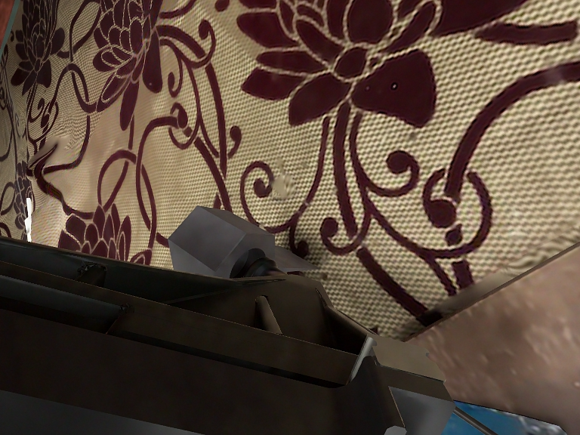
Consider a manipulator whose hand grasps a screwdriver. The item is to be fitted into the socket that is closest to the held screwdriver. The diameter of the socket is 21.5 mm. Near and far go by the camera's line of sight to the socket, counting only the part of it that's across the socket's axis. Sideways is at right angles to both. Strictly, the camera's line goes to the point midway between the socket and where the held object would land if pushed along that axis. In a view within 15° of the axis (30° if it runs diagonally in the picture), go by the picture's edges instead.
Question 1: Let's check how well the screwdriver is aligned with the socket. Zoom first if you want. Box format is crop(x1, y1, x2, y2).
crop(180, 220, 280, 320)
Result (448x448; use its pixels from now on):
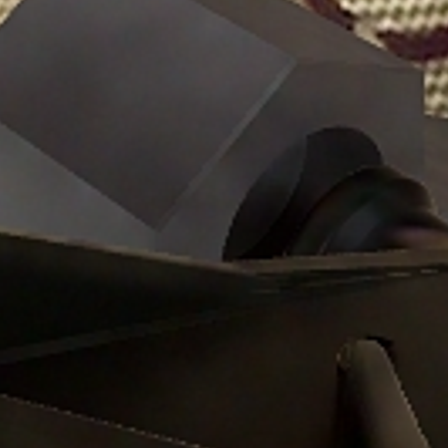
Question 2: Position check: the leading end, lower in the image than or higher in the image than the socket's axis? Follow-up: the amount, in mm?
Higher, 0.5 mm
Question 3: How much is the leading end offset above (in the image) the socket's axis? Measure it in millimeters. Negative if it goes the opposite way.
0.5
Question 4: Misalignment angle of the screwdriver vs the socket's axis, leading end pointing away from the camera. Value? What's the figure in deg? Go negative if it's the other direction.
-3.7
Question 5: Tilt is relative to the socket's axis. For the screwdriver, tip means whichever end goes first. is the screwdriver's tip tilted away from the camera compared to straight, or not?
no
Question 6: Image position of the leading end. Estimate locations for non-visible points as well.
(341, 244)
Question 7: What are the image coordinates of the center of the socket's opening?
(306, 228)
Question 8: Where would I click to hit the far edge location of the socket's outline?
(358, 261)
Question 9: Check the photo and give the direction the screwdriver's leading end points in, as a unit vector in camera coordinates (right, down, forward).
[-0.76, -0.40, 0.51]
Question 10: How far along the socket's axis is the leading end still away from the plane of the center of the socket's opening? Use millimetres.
4.7 mm
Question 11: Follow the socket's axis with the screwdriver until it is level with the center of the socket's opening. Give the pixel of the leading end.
(308, 223)
